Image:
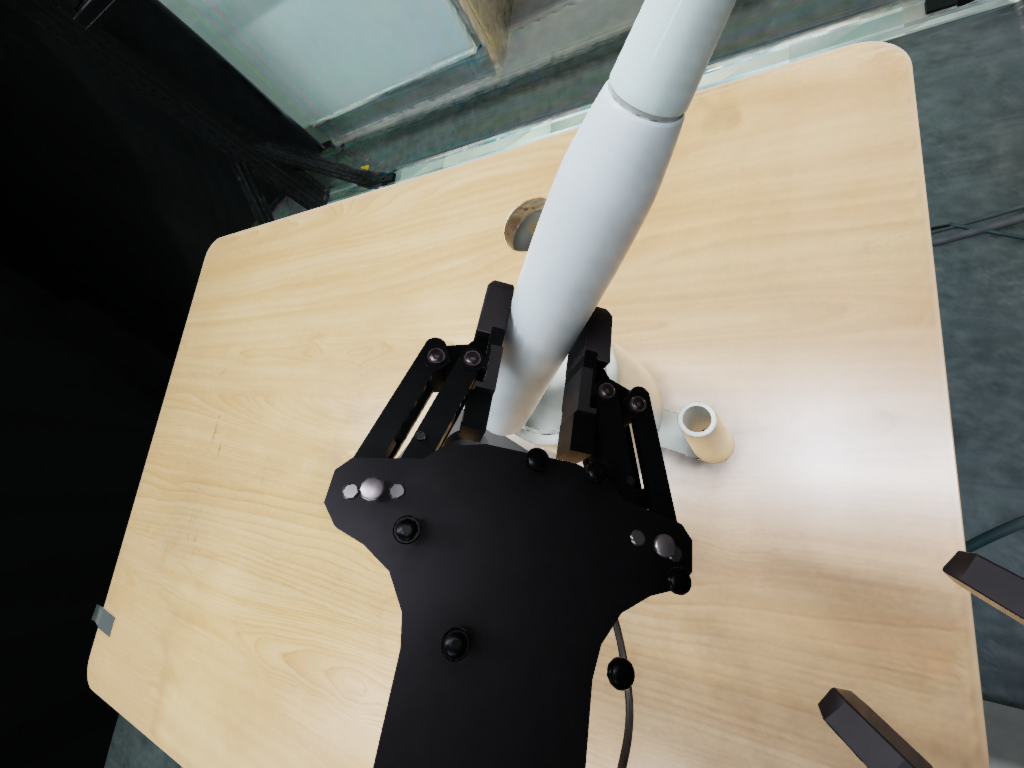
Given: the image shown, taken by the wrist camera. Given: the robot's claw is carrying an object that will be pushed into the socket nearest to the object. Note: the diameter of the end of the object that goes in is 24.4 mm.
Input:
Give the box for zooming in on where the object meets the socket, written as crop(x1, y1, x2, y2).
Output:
crop(400, 310, 630, 540)
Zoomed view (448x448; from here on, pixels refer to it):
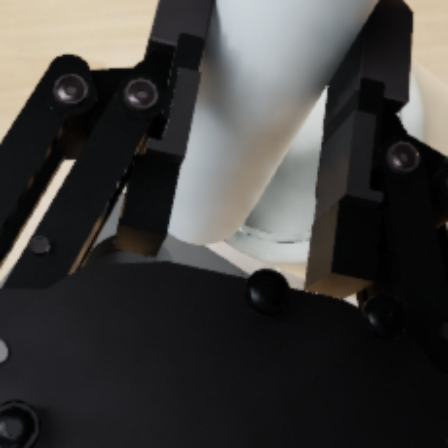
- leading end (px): (198, 200)
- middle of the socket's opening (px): (130, 277)
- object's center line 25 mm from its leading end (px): (219, 155)
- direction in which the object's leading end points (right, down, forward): [-0.20, 0.45, 0.87]
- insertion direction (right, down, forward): [-0.20, 0.45, 0.87]
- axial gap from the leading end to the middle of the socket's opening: 65.6 mm
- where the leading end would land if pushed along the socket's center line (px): (161, 282)
